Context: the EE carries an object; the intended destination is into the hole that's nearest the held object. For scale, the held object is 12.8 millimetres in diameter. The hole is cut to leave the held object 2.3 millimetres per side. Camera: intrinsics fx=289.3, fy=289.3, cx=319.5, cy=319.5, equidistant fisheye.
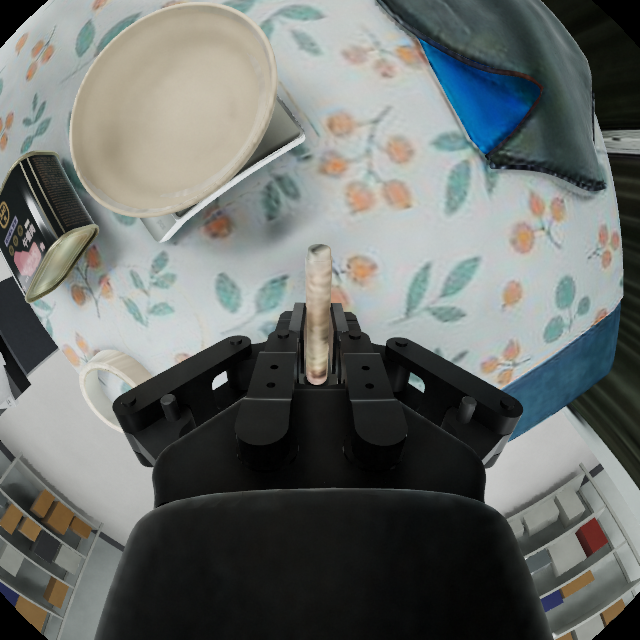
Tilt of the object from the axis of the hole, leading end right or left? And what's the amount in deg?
0°

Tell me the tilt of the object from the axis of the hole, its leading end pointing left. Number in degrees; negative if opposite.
0

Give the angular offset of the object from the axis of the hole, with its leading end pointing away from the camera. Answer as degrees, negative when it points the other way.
9

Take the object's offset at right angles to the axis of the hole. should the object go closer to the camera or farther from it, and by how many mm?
farther from the camera, 3.9 mm

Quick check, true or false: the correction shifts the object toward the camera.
False

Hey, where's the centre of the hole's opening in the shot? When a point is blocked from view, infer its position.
(316, 379)

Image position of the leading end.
(316, 380)

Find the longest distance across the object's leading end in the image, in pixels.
17 px

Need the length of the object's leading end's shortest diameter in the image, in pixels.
12 px

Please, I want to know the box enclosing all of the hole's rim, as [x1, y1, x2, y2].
[303, 372, 330, 388]

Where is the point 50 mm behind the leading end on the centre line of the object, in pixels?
(318, 313)

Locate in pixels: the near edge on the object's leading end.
(316, 386)

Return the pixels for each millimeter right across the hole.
1.6

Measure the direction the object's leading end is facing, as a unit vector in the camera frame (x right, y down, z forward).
[-0.02, 0.83, 0.56]

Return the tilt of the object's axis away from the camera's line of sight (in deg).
44°

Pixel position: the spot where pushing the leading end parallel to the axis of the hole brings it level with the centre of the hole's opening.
(316, 383)

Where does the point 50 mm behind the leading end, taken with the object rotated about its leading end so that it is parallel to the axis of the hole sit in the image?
(317, 306)
